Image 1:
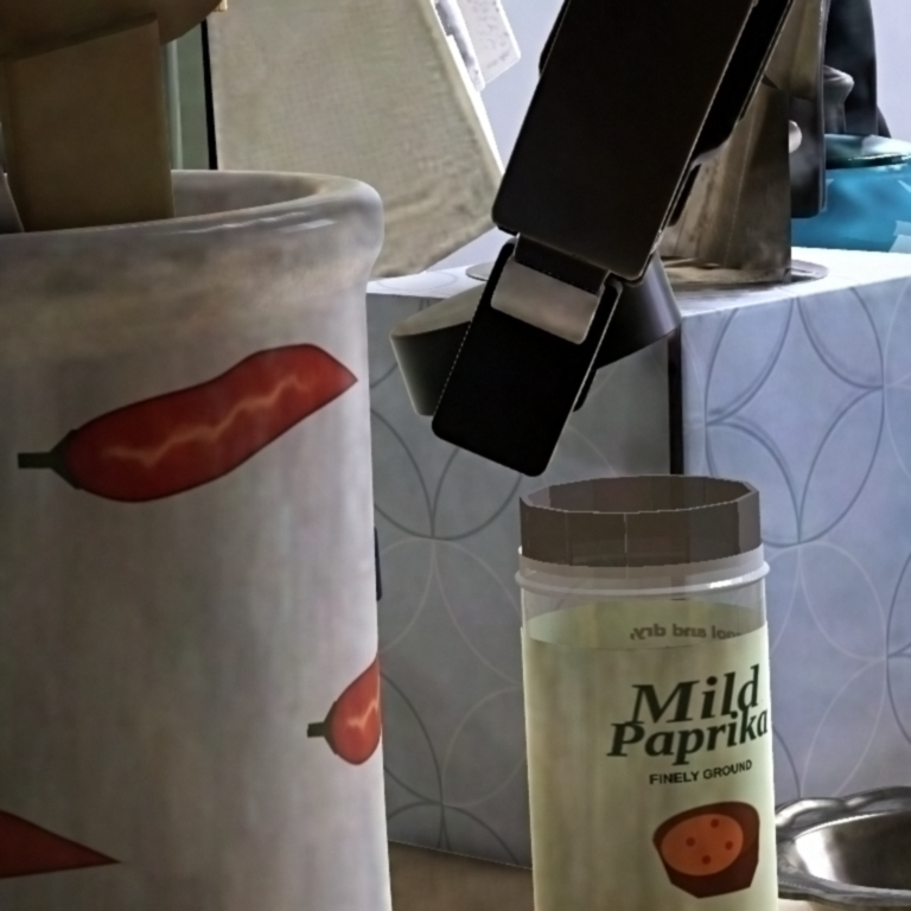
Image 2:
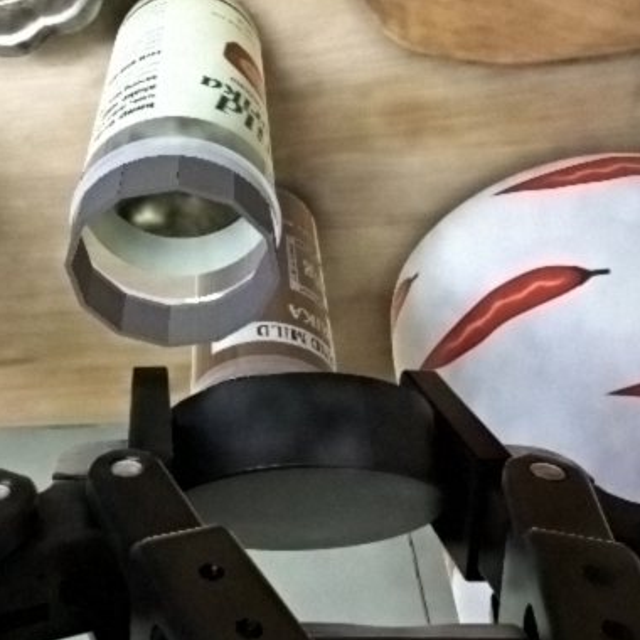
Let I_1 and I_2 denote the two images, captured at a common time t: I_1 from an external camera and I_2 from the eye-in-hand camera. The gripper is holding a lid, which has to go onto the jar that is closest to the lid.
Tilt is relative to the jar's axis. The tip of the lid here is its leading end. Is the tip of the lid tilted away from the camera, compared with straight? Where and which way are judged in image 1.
Yes
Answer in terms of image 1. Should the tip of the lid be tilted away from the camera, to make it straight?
No
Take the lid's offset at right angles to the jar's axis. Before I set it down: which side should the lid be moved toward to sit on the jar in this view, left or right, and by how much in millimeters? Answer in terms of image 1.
Right, 15.7 millimeters
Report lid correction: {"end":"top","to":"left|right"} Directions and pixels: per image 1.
{"end":"top","to":"right"}
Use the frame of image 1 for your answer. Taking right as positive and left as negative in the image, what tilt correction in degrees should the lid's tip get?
-17°
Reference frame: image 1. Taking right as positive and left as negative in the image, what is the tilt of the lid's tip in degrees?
17°
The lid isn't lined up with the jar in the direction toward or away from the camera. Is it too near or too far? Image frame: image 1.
Too near
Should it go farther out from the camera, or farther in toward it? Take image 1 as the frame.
Farther out from the camera, 22.8 mm.
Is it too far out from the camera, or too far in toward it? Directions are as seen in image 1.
Too far in toward the camera, 22.8 mm.
